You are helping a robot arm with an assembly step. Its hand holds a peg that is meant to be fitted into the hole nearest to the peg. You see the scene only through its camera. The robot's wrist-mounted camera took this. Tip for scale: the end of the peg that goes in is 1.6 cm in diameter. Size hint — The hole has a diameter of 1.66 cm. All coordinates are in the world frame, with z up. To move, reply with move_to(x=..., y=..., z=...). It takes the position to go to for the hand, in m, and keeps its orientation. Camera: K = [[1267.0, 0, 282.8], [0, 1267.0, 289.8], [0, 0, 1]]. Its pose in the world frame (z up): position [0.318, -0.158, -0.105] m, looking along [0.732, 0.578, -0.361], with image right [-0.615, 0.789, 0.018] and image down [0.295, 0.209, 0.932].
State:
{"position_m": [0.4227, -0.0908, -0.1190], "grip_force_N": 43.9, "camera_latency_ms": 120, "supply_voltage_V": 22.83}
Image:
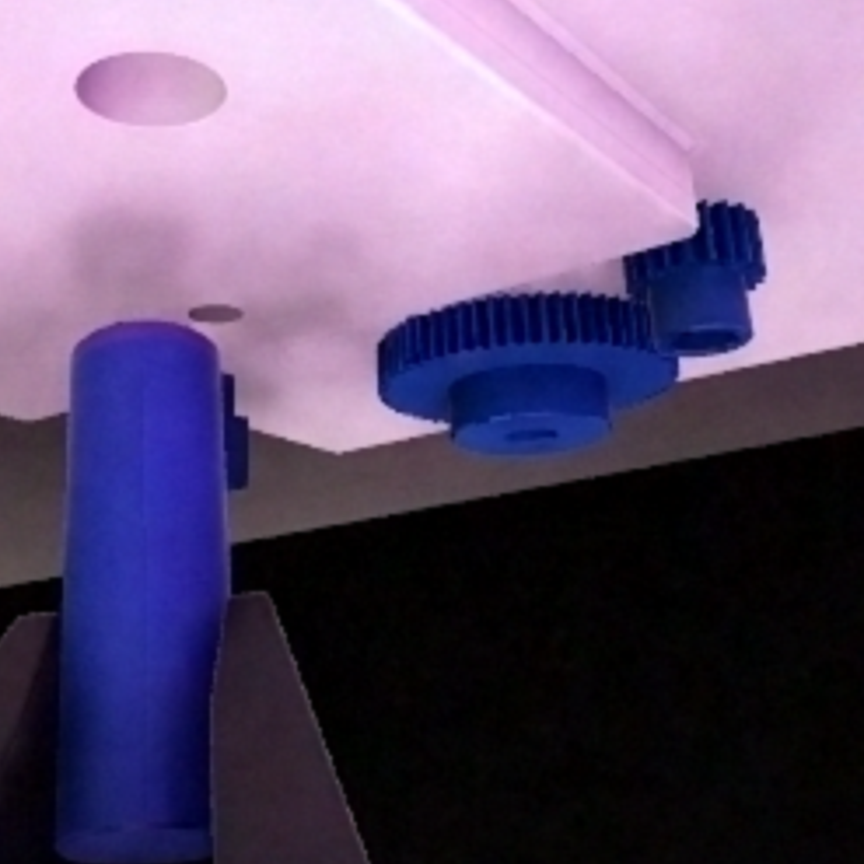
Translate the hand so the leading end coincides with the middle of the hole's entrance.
move_to(x=0.4185, y=-0.0935, z=-0.1485)
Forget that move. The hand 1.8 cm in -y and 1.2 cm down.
move_to(x=0.4227, y=-0.1088, z=-0.1310)
